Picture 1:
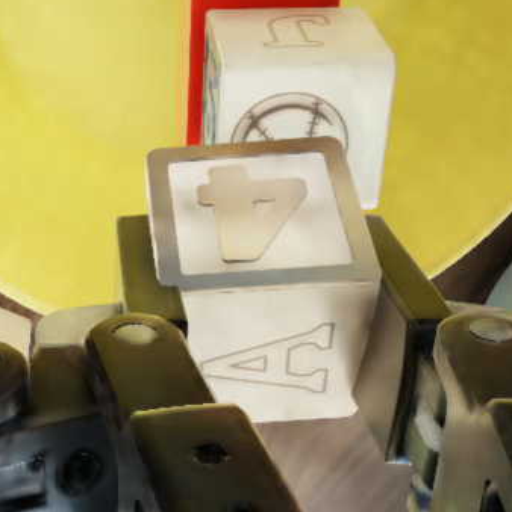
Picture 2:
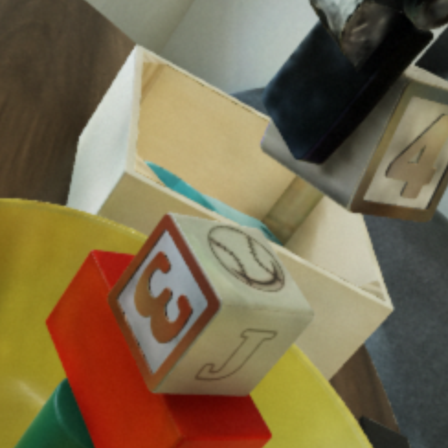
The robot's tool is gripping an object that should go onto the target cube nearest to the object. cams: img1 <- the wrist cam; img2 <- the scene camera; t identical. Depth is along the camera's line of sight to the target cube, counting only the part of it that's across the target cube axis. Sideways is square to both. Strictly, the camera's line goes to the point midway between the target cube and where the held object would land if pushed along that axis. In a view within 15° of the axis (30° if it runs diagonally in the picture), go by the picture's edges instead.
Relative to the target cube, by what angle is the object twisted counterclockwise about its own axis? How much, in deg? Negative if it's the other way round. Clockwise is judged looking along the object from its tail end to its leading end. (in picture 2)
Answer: +3

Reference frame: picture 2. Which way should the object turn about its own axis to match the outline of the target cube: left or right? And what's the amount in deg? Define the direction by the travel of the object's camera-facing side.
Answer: left, 3°

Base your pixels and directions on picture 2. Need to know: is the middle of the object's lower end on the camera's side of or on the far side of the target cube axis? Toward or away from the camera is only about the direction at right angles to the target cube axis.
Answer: far side

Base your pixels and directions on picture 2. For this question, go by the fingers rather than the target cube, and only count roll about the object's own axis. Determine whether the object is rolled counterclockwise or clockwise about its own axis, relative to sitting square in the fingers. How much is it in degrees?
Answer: counterclockwise, 6°

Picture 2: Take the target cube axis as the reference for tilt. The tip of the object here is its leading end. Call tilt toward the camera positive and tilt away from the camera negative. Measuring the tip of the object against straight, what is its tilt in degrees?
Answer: +7°

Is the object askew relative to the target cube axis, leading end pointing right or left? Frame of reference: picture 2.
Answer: right

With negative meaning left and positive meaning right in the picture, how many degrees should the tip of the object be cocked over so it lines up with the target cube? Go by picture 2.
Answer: -13°
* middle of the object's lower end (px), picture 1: (239, 214)
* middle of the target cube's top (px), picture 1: (302, 139)
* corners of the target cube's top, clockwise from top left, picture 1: (219, 61), (399, 58), (378, 212), (212, 214)
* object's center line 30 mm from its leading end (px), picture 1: (267, 356)
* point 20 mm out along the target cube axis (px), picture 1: (321, 189)
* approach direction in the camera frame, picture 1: [0.03, -0.52, 0.85]
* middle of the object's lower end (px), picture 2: (341, 186)
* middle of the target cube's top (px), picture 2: (242, 261)
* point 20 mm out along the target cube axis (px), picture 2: (293, 198)
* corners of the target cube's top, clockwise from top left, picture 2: (166, 208), (260, 226), (319, 315), (222, 304)
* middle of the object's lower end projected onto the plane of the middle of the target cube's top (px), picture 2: (279, 262)
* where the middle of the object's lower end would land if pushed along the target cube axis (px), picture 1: (224, 151)
